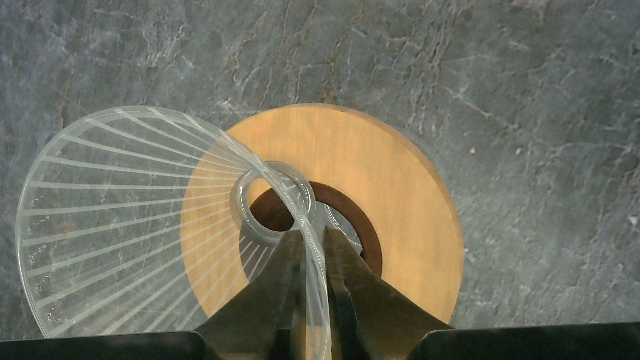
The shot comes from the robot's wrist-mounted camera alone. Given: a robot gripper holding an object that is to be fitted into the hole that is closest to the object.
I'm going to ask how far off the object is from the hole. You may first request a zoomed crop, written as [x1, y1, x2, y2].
[100, 0, 460, 360]
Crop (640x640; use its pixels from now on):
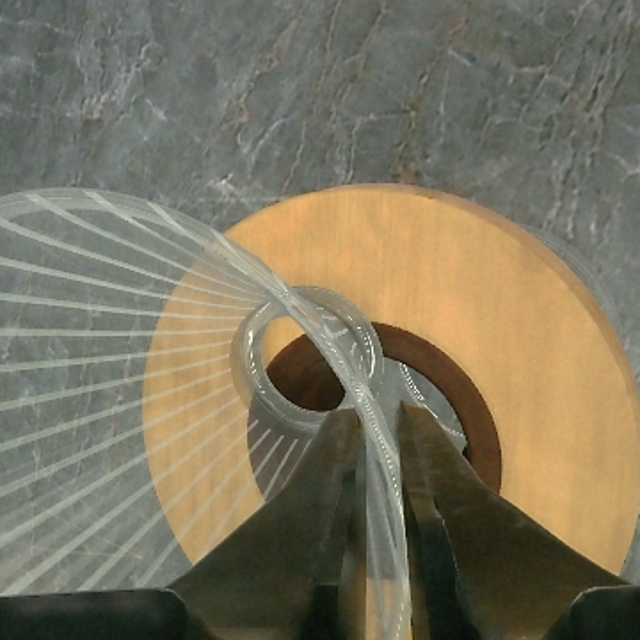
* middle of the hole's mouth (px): [368, 454]
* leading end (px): [314, 357]
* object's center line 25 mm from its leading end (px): [264, 393]
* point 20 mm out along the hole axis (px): [333, 487]
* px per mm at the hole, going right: 4.2
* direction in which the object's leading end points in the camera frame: [0.32, -0.26, 0.91]
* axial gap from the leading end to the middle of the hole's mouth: 1.3 mm
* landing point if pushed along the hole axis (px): [316, 355]
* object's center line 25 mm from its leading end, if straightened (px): [262, 389]
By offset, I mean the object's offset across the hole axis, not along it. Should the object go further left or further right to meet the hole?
right
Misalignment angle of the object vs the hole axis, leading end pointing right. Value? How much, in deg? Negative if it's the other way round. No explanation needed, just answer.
-1
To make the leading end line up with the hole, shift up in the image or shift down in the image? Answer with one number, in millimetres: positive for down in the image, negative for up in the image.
22.0
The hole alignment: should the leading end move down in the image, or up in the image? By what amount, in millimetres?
22.0 mm down
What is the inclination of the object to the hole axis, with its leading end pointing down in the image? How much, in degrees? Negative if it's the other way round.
-2
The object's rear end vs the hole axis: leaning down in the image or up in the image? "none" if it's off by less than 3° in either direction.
none
